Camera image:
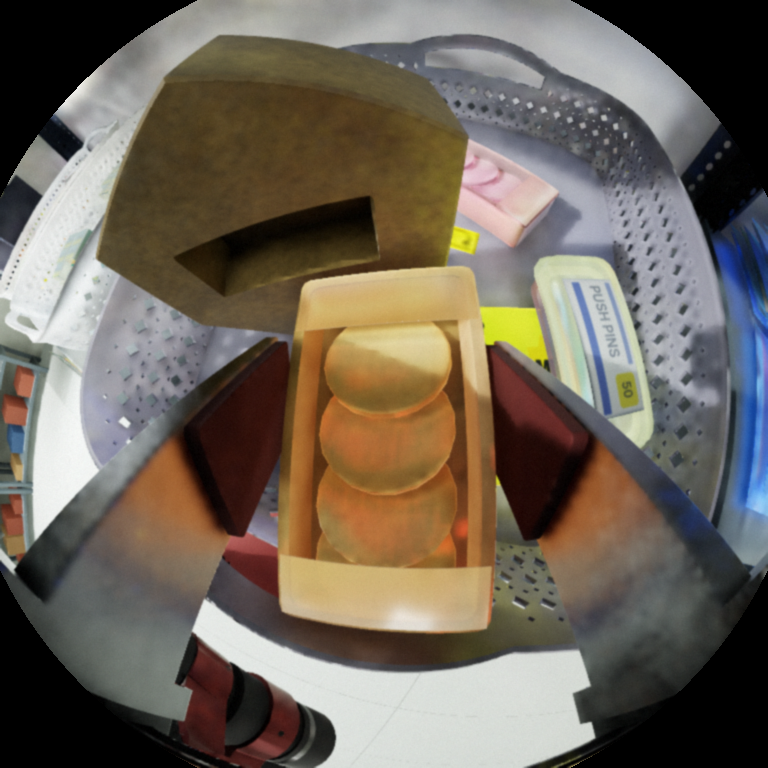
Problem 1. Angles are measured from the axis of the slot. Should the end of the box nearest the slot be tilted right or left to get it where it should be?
left
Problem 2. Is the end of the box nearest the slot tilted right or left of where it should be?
right
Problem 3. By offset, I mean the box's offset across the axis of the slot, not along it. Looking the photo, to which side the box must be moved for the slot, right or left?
Left
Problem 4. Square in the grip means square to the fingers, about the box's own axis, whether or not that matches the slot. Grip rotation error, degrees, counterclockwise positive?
+10°
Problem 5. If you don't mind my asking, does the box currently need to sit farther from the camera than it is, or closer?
closer
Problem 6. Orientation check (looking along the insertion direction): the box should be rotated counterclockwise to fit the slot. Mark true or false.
False
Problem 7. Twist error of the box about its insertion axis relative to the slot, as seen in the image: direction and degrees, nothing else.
counterclockwise 4°
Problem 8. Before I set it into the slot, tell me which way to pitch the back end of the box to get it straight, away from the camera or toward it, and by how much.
Away from the camera by 7°
